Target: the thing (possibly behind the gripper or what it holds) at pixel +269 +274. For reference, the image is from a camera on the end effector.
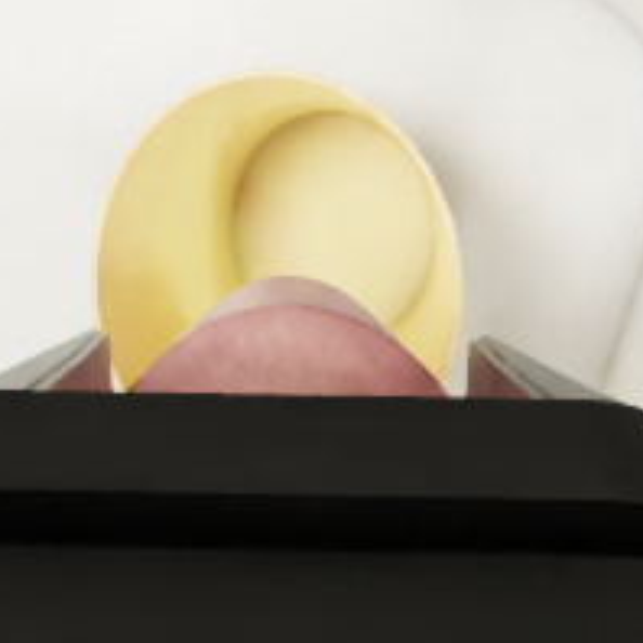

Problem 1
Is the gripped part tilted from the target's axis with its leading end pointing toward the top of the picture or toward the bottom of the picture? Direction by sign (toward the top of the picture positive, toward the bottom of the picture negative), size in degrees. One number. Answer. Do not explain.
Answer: -8
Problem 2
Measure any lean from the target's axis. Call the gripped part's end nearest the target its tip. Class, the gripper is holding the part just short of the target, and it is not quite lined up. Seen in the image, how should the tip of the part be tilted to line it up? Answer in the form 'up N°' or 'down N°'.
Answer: up 8°
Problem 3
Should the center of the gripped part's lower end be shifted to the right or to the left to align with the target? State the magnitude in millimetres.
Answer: left, 7.6 mm
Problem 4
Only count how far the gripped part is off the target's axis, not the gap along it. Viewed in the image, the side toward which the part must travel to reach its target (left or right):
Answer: Left
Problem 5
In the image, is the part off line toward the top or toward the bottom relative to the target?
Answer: Toward the bottom
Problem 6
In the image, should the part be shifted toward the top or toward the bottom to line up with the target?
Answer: Toward the top
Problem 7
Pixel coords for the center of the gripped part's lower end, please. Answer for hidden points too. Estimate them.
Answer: [288, 418]
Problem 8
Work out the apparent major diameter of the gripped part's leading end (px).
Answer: 301 px
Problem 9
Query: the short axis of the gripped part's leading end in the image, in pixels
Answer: 246 px
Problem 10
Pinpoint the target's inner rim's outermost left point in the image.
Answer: [96, 267]
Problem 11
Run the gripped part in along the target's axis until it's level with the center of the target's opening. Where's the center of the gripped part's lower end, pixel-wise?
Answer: [308, 390]
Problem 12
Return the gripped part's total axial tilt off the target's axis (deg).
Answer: 14°
